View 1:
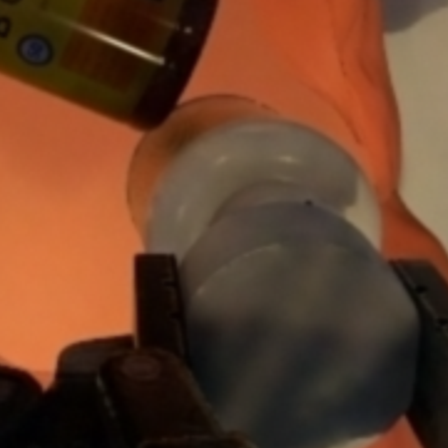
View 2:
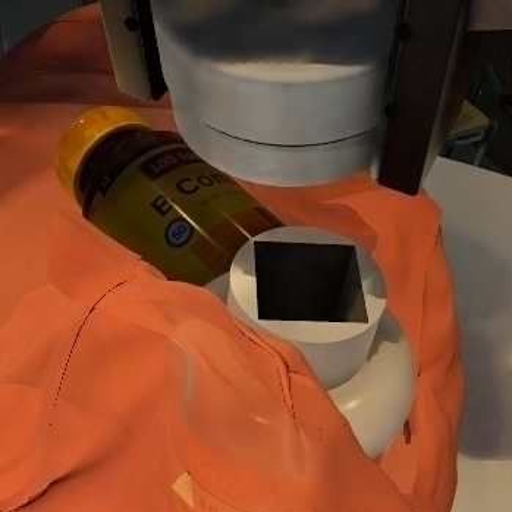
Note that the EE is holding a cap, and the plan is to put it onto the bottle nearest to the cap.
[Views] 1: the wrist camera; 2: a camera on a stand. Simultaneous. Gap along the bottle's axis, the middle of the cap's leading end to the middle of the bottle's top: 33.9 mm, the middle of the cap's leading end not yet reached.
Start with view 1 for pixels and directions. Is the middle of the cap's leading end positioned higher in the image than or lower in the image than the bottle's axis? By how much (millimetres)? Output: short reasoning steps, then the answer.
Leading end at [279, 303], bottle at [289, 266]
Gap along the axis ≈ 33.9 mm
Pushed straight on, it lands at [242, 253]
Its miss has a component of 12.8 px up in the image
Scale that way ≈ 4.63 px/mm
Offset = 12.8 / 4.63 = 2.8 mm
Final answer: 2.8 mm higher
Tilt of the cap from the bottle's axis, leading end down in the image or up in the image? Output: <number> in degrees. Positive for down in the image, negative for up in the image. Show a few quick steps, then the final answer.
Leading end at [279, 303]
10 mm back along its center line: [289, 331]
If it were straight, that would be at [293, 322]
The difference has a component of 9.2 px down in the image
At about 5.87 px/mm, that's 9.2 / 5.87 = 1.6 mm
Its back end leans asin(1.6 / 10) = 9° that way, so its leading end points up in the image
Final answer: -9
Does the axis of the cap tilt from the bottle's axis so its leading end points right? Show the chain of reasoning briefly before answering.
Leading end at [279, 303]
10 mm back along its center line: [289, 331]
If it were straight, that would be at [293, 322]
The difference has a component of 4.0 px left
At about 6.0 px/mm, that's 4.0 / 6.0 = 0.7 mm
Its back end leans asin(0.7 / 10) = 4° that way, so its leading end points right
Final answer: Yes
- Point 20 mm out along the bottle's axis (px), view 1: [315, 294]
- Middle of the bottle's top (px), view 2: [309, 280]
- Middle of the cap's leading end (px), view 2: [292, 99]
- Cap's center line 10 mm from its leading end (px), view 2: [292, 43]
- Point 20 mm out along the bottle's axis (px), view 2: [327, 200]
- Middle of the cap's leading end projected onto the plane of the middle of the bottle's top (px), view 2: [269, 251]
